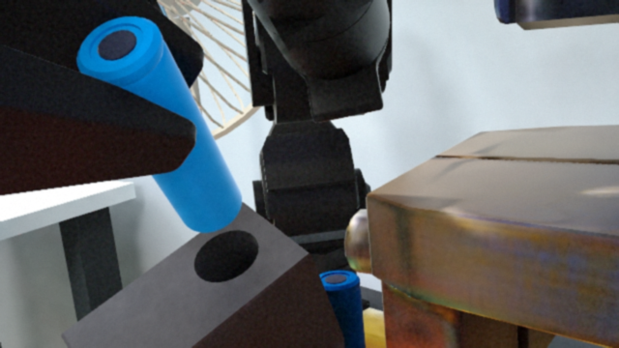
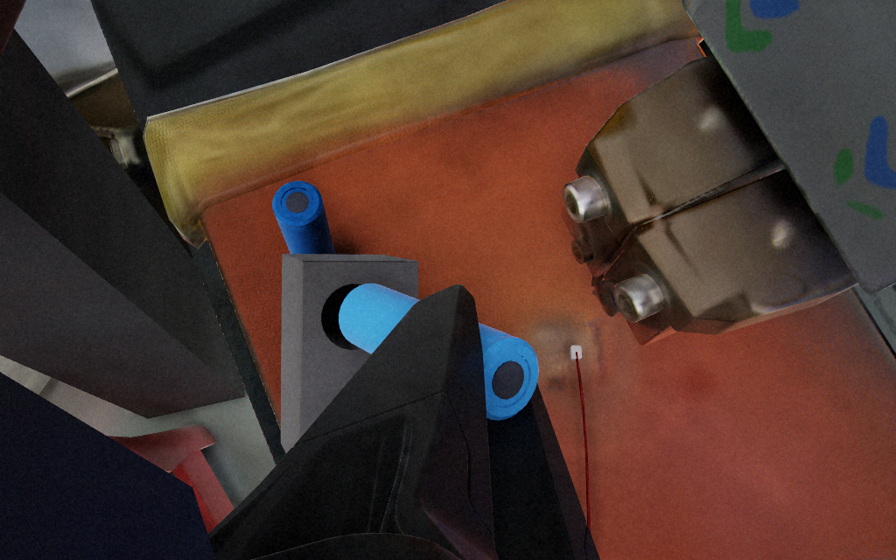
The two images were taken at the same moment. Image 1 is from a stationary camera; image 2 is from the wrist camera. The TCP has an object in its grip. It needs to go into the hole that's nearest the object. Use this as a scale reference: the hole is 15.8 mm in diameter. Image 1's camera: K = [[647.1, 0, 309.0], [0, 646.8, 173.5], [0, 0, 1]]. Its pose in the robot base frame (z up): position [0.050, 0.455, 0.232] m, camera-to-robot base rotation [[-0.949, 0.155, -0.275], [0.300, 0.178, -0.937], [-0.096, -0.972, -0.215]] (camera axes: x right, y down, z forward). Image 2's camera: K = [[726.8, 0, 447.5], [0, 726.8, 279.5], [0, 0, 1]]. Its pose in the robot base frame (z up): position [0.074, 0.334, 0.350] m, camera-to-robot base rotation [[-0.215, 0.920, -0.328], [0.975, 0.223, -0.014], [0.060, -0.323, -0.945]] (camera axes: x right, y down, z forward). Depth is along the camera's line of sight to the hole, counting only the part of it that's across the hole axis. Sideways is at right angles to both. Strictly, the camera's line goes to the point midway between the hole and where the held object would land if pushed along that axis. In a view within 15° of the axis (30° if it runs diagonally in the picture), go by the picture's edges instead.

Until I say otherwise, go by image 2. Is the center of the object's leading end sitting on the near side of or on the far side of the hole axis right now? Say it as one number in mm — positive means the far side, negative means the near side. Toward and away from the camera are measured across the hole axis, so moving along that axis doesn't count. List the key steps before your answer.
Image 2: leading end at (366, 314), hole at (354, 316)
Image 1: leading end at (212, 206), hole at (226, 255)
Let g be the gap along the axis, d the offset away from image 2's camera, and s the offset downward in image 2
s ≈ -1.8 mm
In image 2 it looks 1.9 mm out along the axis: 0.27 g + 0.96 d + 0.02 s = 1.9
In image 1 it looks 11.0 mm out along the axis: 0.74 g - 0.65 d + 0.17 s = 11.0
Solving: g = 13.7 mm, d = -1.8 mm
So: -1.8
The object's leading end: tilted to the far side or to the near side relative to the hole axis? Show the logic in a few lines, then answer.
If it were straight, the object would be seen about 16° from end-on
It's seen about 31° from end-on
Its rear end leans 31 - 16 = 15° to the far side, so its leading end points to the near side
So: Near side
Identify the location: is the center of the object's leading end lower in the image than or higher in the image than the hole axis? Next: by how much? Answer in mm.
Higher, 1.8 mm
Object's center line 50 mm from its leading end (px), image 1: (116, 43)
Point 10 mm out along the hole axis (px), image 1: (210, 226)
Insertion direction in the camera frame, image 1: [0.26, 0.73, 0.63]
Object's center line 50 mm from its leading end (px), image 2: (509, 380)
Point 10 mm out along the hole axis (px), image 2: (365, 322)
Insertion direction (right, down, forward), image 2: [-0.36, -0.08, 0.93]
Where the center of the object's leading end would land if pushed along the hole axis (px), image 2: (351, 306)
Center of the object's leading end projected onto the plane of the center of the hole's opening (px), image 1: (232, 247)
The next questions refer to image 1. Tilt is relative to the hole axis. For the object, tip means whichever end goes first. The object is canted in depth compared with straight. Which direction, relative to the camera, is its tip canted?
Away from the camera
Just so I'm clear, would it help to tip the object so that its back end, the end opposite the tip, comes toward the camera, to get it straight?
No
